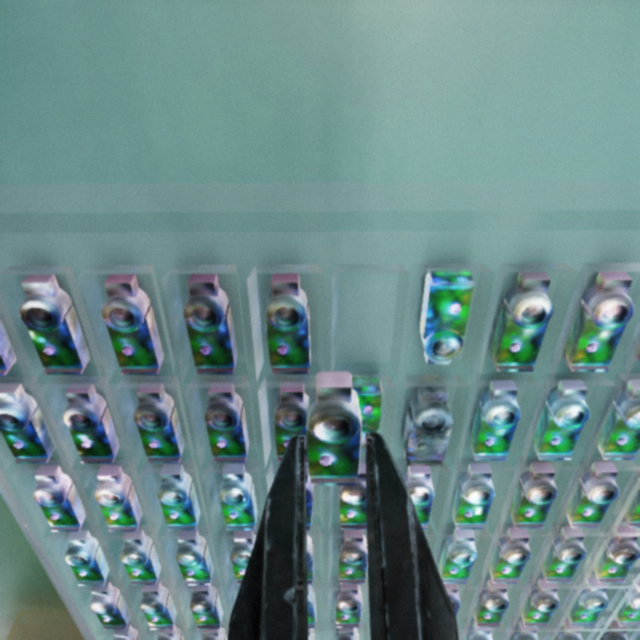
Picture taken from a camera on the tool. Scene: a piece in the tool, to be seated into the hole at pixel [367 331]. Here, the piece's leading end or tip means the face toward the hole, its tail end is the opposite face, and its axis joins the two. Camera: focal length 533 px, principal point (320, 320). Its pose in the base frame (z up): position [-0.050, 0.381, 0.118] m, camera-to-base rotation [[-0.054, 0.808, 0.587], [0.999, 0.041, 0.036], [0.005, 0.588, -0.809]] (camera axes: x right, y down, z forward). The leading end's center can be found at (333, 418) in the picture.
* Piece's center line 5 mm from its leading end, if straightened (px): (333, 433)
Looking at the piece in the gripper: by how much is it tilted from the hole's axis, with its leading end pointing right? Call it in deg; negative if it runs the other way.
0
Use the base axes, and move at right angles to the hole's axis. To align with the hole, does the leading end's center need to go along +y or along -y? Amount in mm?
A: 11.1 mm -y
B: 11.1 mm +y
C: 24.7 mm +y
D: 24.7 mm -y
B
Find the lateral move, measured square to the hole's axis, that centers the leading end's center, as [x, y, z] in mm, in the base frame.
[-0.7, 11.1, 0.0]
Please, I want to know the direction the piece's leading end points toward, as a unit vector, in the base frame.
[-0.04, 0.00, -1.00]
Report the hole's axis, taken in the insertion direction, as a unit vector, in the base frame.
[0.00, 0.00, -1.00]
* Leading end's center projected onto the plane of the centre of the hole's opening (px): (330, 331)
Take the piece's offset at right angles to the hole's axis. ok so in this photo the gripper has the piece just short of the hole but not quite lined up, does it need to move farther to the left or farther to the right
farther to the right
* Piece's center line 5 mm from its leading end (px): (333, 434)
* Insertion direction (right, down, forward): [-0.01, -0.59, 0.81]
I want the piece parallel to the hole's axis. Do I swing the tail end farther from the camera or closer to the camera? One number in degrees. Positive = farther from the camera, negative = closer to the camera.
-2
